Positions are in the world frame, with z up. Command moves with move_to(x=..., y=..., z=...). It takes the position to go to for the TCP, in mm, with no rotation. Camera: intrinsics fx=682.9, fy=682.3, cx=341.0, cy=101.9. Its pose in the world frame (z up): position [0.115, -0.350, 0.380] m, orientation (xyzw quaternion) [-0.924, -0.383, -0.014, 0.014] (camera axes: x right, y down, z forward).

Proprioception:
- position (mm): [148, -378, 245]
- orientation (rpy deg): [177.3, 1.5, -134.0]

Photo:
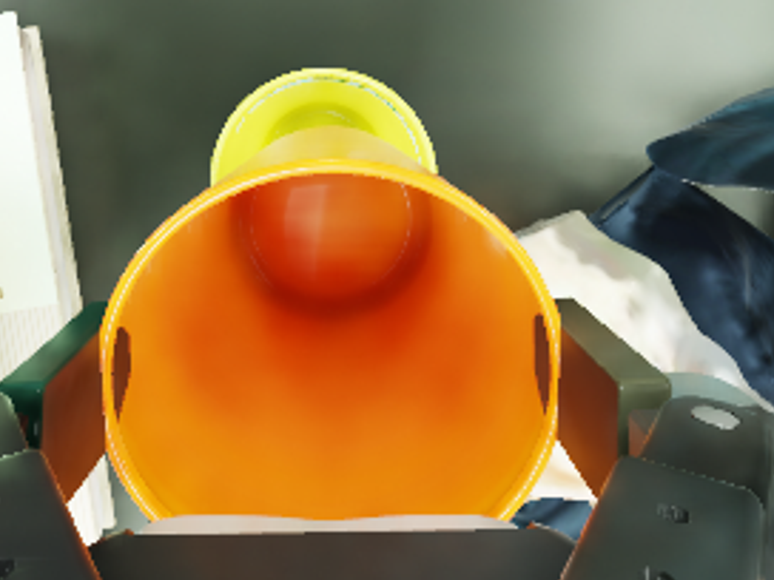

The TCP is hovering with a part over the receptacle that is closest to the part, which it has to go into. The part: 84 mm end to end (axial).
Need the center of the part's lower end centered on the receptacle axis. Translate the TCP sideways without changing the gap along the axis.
move_to(x=142, y=-374, z=245)
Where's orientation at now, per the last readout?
[177.3, 1.5, -134.0]
